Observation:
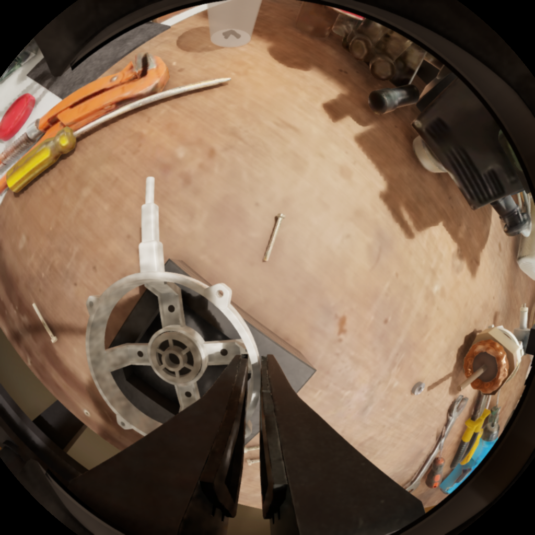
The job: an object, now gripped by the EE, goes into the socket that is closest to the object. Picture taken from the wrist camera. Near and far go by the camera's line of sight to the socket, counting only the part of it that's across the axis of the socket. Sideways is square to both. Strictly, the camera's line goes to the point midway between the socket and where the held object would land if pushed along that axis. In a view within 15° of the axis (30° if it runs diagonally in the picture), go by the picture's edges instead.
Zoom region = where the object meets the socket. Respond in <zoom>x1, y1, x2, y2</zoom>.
<zoom>60, 190, 360, 490</zoom>
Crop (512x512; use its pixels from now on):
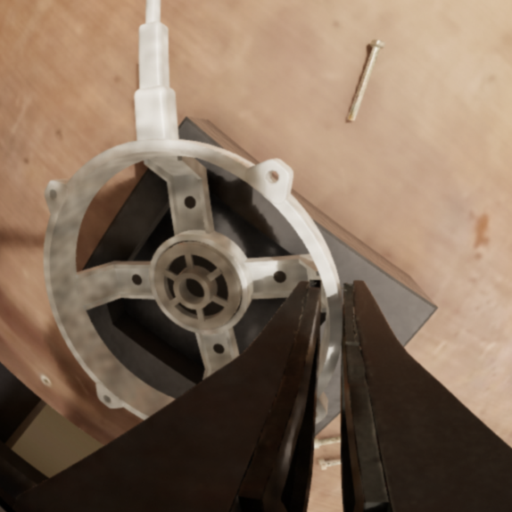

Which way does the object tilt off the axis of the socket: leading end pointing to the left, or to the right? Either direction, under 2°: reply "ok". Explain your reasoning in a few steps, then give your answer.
Leading end at [205, 277]
20 mm back along its center line: [182, 300]
If it were straight, that would be at [191, 303]
The difference has a component of 10.2 px to the left
At about 3.64 px/mm, that's 10.2 / 3.64 = 2.8 mm
Its tail end leans asin(2.8 / 20) = 8° that way, so its leading end points to the right
=> right

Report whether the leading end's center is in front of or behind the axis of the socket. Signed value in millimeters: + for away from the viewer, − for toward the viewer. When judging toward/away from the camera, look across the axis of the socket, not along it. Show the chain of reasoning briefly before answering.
Leading end at [205, 277], socket at [212, 308]
Gap along the axis ≈ 7.6 mm
Pushed straight in, it lands at [210, 269]
Its miss has a component of 33.3 px toward the viewer
Scale that way ≈ 2.5 px/mm
Offset = 33.3 / 2.5 = 13.3 mm
=> -13.3

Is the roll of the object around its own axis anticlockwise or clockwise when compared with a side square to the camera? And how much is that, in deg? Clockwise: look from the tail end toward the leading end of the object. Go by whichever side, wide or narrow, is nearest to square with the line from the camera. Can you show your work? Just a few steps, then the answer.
Across its leading end, its midline runs from [140, 217] to [277, 333]
Square to the camera, that would run from [146, 210] to [270, 340]
So it's rolled about 7° anticlockwise
=> 7° anticlockwise

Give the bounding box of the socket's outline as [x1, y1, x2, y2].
[95, 173, 348, 410]

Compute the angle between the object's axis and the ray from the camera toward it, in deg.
29

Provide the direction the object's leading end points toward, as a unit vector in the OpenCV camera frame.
[-0.02, 0.03, 1.00]

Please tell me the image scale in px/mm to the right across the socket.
2.9

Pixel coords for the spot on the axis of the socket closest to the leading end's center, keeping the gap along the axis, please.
[209, 317]
